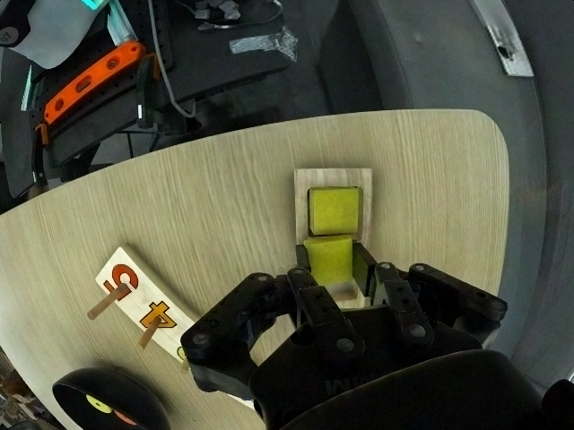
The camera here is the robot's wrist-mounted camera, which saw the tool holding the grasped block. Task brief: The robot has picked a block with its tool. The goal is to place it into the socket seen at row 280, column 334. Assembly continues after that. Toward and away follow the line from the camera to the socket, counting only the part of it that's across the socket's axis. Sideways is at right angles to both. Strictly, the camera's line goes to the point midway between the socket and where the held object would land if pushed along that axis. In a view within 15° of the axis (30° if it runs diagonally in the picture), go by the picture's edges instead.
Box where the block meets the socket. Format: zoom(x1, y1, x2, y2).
zoom(250, 180, 430, 360)
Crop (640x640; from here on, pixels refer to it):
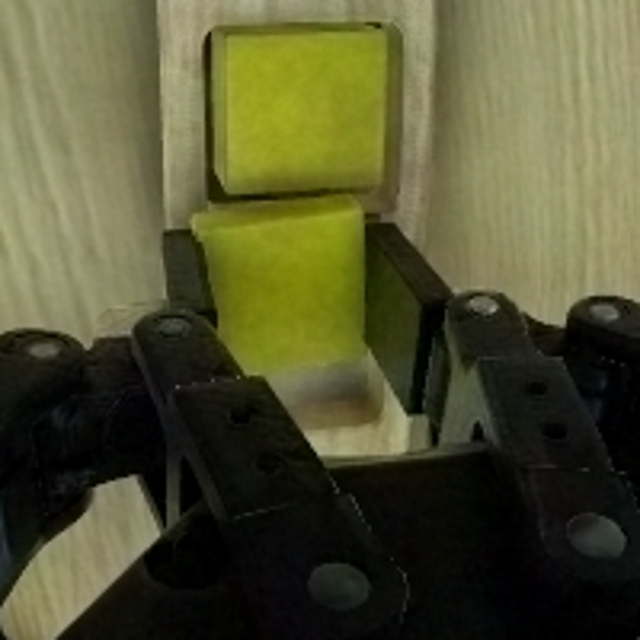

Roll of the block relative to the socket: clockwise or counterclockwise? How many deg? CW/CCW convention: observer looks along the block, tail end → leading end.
4.9° counterclockwise

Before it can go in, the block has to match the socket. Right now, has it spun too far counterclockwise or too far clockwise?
counterclockwise

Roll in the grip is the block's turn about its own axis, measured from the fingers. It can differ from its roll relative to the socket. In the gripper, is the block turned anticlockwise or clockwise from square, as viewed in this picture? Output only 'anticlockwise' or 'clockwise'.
anticlockwise

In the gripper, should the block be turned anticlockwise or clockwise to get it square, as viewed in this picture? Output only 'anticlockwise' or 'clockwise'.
clockwise

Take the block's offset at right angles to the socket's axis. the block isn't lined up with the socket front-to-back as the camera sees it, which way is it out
forward, toward the camera

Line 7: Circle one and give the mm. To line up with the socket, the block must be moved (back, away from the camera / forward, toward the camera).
Back, away from the camera, 21 mm
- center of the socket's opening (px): (300, 356)
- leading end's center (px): (276, 277)
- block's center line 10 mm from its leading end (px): (285, 296)
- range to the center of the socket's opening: 18.8 cm
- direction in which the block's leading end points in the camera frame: [-0.03, -0.21, 0.98]
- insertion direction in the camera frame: [-0.05, -0.21, 0.98]
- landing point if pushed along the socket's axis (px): (271, 269)
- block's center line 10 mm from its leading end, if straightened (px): (287, 297)
